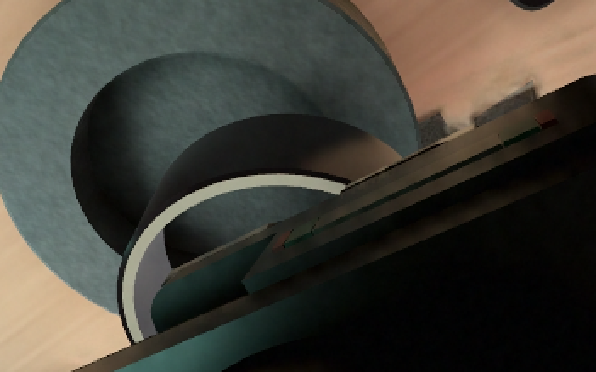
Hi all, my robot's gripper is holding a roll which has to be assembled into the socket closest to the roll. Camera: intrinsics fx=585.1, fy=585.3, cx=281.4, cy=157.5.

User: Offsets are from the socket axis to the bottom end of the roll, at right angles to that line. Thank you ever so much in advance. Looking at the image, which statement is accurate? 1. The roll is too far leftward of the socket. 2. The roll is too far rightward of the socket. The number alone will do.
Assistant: 2
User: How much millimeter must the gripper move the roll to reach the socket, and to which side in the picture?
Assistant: 27 mm to the left
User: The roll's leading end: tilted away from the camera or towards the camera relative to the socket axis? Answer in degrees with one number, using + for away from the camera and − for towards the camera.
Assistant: 0
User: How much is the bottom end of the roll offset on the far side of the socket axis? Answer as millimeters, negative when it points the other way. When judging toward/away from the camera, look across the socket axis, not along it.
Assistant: 7
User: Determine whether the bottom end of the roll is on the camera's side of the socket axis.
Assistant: no
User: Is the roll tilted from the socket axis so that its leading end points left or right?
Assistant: right
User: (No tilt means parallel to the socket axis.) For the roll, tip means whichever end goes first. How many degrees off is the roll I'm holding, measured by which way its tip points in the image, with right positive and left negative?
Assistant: 4°
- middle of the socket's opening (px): (207, 182)
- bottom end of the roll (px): (291, 245)
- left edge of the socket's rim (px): (70, 168)
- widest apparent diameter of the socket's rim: 275 px
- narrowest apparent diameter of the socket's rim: 233 px
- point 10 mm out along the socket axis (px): (203, 199)
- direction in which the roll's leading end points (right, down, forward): [0.07, -0.47, 0.88]
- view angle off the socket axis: 32°
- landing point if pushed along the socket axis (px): (291, 210)
